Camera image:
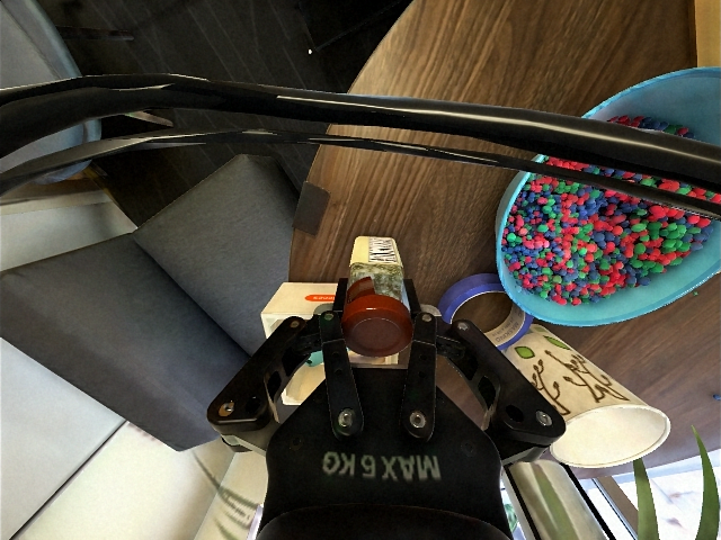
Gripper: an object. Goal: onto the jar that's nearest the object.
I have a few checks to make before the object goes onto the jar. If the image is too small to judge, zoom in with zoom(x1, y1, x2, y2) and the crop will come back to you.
zoom(310, 250, 430, 370)
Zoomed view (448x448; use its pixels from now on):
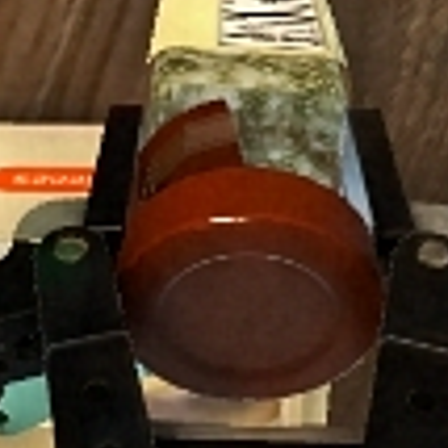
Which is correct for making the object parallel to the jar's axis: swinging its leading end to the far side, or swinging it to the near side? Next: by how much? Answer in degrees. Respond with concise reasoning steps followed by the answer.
Leading end at (246, 264)
10 mm back along its center line: (247, 310)
If it were straight, that would be at (247, 303)
The difference has a component of 6.6 px to the far side
At about 4.8 px/mm, that's 6.6 / 4.8 = 1.4 mm
Its rear end leans asin(1.4 / 10) = 8° that way, so its leading end points to the near side
Answer: Far side, 8°
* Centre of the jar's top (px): (243, 227)
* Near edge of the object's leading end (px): (242, 164)
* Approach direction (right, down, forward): [0.04, -0.43, 0.90]
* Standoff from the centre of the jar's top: 8.3 mm
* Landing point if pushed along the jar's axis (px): (244, 235)
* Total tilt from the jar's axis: 8°
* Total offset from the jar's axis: 1.8 mm
